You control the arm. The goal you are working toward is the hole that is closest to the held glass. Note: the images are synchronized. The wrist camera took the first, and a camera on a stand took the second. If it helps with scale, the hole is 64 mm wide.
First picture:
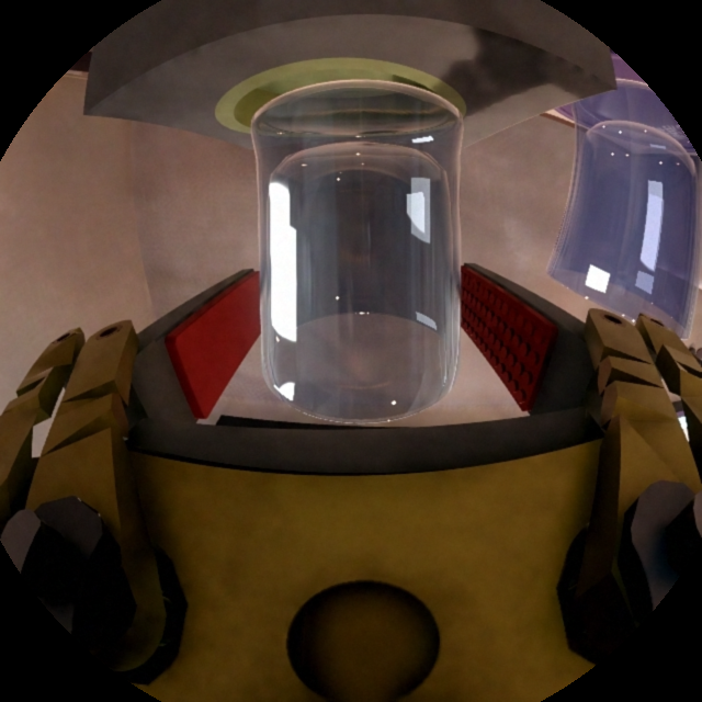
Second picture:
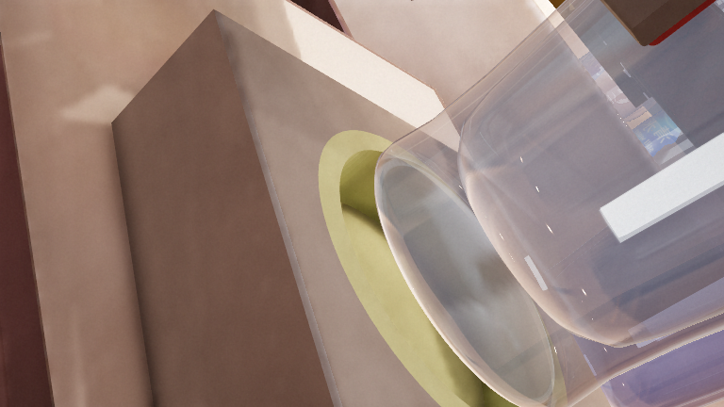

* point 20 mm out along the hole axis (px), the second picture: (533, 222)
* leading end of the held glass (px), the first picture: (357, 115)
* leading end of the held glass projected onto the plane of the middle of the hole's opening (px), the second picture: (465, 278)
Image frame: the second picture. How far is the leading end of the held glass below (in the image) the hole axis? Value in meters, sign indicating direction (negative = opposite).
0.0017
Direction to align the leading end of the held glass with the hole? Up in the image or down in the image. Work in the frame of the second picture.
up
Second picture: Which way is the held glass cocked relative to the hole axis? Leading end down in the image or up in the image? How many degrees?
up, 1°
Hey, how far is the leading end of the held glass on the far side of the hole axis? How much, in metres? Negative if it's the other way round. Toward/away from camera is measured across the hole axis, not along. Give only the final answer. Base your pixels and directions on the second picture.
0.0048
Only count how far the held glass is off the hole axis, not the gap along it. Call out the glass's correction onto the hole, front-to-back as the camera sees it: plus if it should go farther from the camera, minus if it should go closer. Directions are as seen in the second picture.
-4.8 mm
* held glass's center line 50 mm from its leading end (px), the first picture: (359, 265)
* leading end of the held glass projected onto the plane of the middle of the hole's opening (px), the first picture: (357, 111)
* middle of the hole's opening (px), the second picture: (453, 276)
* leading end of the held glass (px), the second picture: (471, 274)
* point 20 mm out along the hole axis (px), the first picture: (341, 169)
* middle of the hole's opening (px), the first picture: (340, 112)
